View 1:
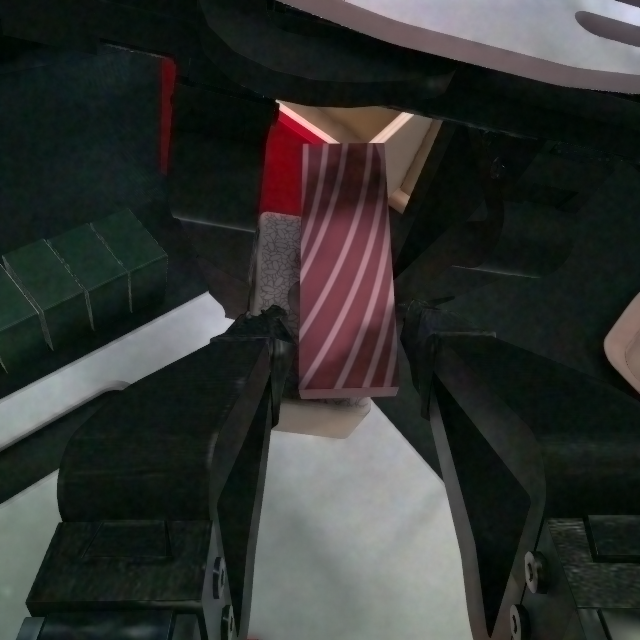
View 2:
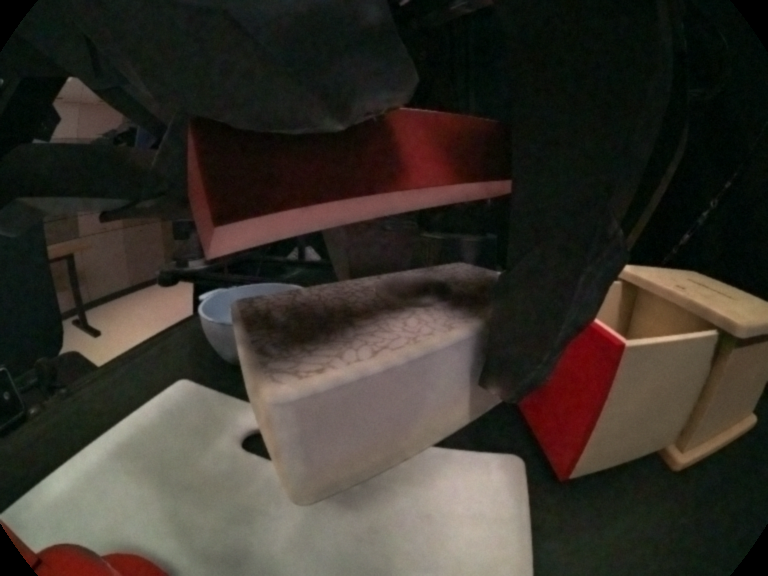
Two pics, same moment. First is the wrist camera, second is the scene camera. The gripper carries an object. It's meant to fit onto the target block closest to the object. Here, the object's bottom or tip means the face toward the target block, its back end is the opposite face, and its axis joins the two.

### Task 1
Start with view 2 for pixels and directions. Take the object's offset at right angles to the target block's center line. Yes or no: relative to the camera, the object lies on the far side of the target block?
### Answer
No
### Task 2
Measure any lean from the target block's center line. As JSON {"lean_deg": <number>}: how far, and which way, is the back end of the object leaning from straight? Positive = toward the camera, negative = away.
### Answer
{"lean_deg": -6.4}
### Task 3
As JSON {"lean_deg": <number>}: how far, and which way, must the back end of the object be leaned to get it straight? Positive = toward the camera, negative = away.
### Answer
{"lean_deg": 6.4}
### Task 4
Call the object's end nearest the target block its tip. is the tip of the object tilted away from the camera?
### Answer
no
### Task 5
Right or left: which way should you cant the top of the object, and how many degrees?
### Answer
Right, 16.8 degrees
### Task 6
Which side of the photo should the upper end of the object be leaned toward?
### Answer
The right.
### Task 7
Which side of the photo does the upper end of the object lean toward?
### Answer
The left.
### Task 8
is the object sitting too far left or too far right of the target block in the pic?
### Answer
too far right
